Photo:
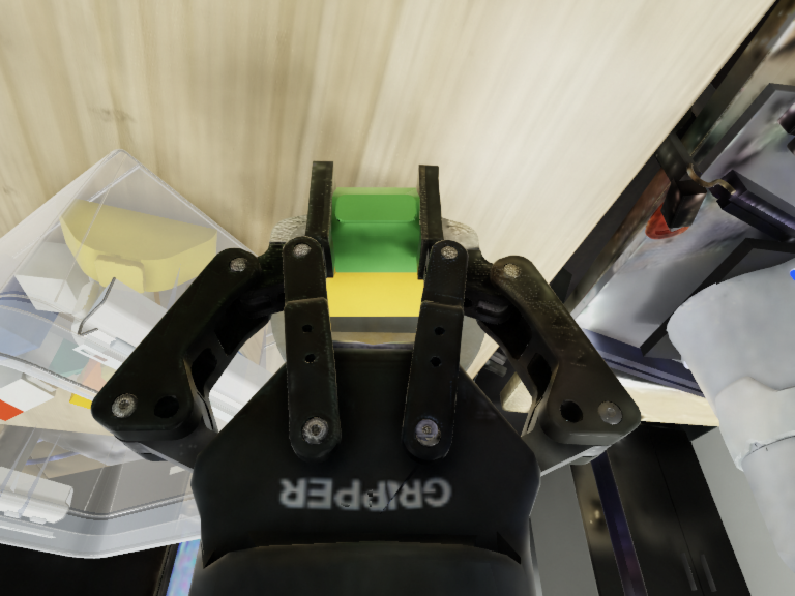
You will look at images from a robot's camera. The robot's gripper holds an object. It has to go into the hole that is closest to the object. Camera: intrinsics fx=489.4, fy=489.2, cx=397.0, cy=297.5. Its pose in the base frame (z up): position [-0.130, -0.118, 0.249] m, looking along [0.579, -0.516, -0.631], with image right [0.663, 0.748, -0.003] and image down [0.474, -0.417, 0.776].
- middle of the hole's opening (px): (379, 302)
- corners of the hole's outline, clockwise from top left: (318, 272), (441, 274), (443, 333), (314, 331)
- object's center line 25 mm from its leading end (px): (378, 263)
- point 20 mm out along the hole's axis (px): (379, 287)
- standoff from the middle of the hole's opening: 14.8 mm
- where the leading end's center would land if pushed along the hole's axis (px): (379, 296)
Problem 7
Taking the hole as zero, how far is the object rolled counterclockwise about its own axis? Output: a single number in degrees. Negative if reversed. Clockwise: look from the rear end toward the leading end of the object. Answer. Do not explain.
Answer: 0.9
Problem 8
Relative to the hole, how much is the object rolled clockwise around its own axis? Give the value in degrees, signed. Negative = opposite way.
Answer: -0.9
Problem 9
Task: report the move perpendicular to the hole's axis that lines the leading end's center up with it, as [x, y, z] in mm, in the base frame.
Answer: [0.9, -0.3, 2.8]
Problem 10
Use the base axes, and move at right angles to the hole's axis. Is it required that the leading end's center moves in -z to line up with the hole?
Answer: no
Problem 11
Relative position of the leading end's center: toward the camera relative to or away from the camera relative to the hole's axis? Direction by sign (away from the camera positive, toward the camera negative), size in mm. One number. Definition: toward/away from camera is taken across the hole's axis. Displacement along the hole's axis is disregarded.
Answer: 2.9
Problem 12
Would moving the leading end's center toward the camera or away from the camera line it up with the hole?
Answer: toward
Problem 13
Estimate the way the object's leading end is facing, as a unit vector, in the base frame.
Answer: [0.70, -0.65, -0.29]
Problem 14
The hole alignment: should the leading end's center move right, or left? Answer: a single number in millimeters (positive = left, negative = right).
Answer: -0.3
